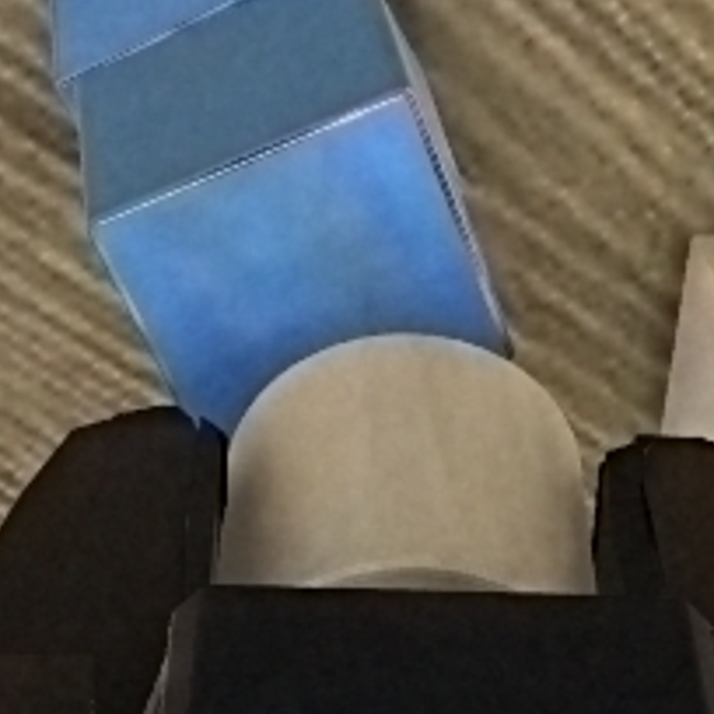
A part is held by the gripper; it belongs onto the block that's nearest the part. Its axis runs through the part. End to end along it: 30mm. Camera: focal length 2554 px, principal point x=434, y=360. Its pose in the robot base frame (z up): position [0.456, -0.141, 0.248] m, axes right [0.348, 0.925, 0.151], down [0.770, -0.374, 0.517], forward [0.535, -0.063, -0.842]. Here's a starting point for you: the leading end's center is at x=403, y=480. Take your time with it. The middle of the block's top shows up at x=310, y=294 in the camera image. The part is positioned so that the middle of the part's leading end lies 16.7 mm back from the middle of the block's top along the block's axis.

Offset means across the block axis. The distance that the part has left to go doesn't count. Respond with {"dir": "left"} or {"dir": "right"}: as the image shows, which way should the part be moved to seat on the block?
{"dir": "left"}
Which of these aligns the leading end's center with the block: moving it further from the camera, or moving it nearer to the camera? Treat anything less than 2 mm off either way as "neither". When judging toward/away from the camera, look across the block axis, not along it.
nearer
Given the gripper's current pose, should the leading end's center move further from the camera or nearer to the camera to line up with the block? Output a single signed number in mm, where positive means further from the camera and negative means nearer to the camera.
-10
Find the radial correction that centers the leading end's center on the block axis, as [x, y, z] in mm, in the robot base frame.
[-10.2, -2.2, 0.0]
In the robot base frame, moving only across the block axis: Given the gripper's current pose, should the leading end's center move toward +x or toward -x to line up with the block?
-x
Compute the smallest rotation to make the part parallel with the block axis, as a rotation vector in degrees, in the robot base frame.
[-7, 1, 0]
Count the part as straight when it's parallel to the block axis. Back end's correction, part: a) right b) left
a
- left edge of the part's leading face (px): x=229, y=508
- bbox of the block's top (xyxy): [77, 85, 528, 486]
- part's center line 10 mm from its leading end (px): x=405, y=554
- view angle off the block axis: 30°
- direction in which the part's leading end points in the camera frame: [-0.02, -0.55, 0.84]
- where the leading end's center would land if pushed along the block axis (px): x=376, y=375
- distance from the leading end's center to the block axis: 10 mm
